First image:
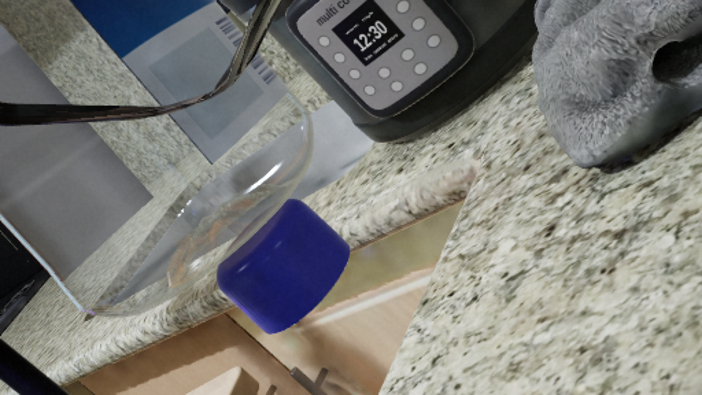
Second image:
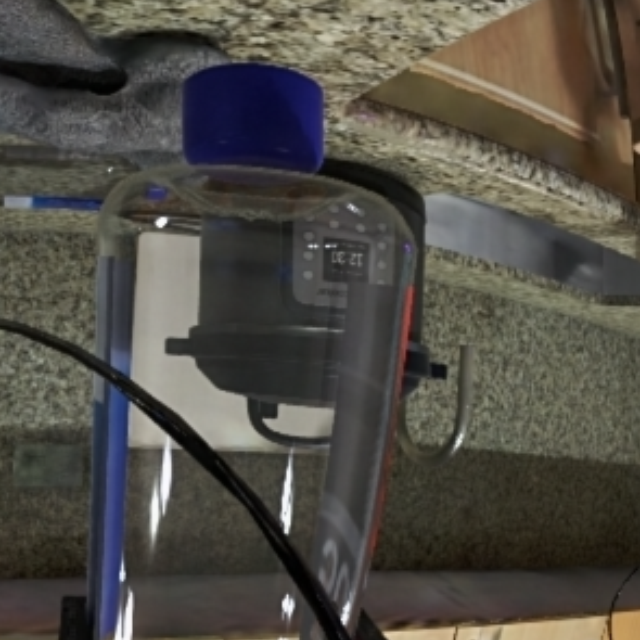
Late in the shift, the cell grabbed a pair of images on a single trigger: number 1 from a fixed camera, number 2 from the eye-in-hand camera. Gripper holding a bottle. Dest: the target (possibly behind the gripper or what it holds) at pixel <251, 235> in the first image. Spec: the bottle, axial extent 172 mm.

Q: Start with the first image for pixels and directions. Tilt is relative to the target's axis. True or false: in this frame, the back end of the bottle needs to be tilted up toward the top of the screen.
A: False
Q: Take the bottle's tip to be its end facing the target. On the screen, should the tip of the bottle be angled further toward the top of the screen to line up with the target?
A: Yes
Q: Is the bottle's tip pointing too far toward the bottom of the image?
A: Yes
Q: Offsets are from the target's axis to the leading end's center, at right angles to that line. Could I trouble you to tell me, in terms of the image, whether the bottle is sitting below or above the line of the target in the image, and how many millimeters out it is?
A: Below, 4.7 mm
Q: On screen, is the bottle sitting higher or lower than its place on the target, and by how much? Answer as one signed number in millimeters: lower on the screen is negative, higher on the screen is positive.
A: -4.7 mm
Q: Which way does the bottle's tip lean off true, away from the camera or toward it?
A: Toward
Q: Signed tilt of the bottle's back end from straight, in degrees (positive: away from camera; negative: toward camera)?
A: +6°
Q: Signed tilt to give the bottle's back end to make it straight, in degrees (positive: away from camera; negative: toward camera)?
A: -6°
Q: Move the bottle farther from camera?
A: Yes
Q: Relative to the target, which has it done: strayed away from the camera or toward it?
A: toward
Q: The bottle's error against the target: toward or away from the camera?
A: Toward
